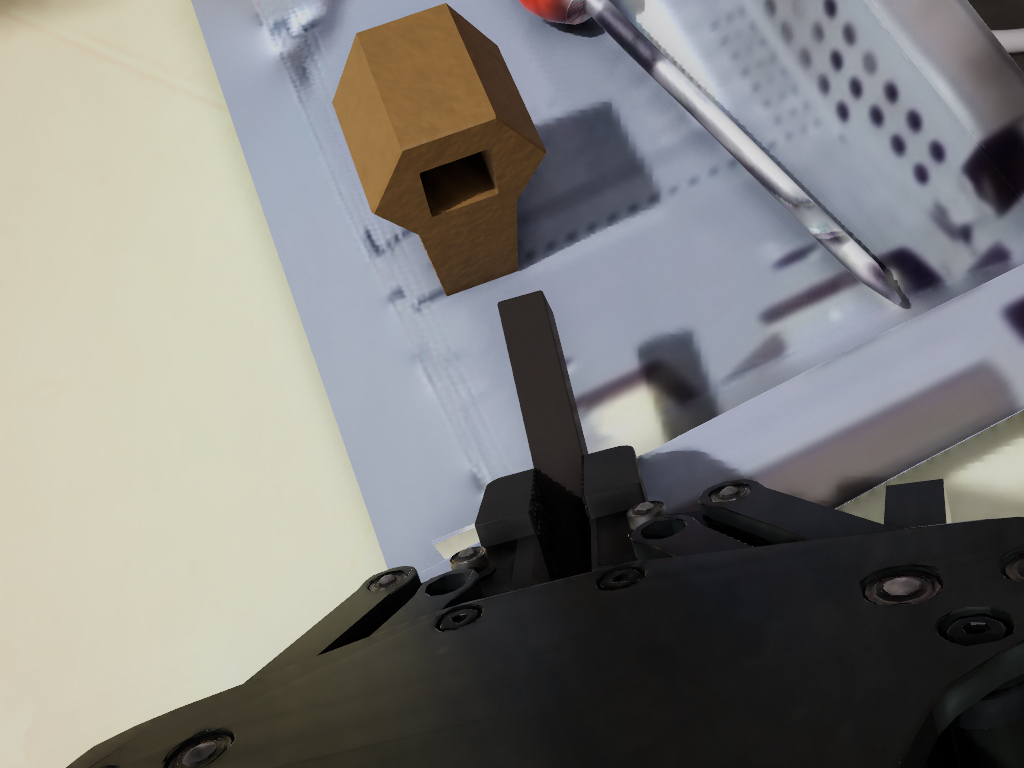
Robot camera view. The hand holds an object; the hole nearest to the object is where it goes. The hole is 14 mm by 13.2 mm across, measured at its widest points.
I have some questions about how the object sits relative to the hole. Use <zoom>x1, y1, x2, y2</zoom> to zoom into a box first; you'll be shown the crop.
<zoom>280, 90, 790, 600</zoom>
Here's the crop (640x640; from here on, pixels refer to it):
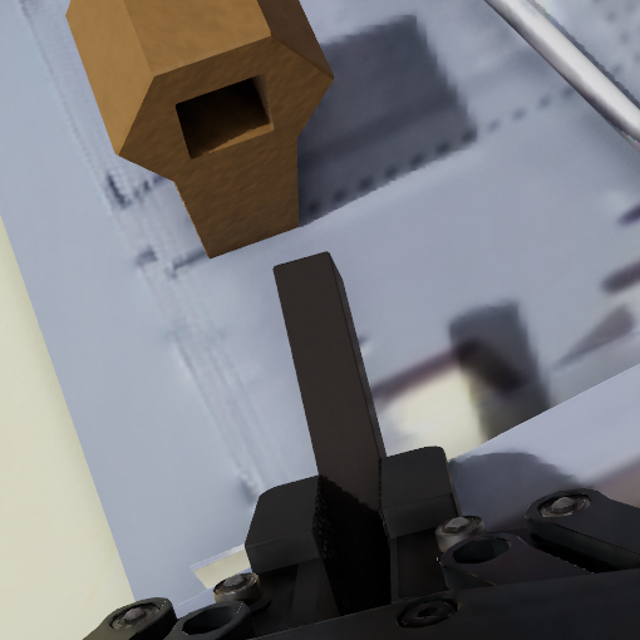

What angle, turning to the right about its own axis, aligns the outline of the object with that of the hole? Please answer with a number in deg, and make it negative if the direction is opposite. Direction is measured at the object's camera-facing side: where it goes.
10

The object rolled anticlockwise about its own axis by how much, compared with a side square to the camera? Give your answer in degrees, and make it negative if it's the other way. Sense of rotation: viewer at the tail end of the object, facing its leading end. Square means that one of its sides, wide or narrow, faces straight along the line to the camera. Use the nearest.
8

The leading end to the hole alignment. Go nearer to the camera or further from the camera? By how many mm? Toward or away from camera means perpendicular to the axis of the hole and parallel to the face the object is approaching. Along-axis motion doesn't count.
further, 2.2 mm

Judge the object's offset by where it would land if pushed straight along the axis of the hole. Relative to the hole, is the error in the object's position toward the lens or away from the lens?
Toward the lens

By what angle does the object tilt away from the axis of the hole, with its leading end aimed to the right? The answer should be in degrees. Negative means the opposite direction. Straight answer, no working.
9

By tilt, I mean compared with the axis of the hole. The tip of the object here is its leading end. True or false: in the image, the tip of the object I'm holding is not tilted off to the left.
True

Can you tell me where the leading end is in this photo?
[307, 271]

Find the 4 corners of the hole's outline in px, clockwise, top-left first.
[174, 104], [265, 72], [274, 130], [190, 159]

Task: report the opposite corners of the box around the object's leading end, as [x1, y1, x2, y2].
[271, 249, 342, 292]

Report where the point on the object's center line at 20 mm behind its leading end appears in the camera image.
[338, 410]

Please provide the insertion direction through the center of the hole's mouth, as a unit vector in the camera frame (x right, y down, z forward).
[-0.34, -0.86, 0.38]

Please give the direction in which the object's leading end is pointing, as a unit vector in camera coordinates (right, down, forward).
[-0.19, -0.90, 0.39]

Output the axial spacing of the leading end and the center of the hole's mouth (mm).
28.7 mm

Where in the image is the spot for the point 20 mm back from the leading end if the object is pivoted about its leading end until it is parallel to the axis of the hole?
[363, 403]

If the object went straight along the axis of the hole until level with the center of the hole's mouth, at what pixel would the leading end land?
[237, 103]
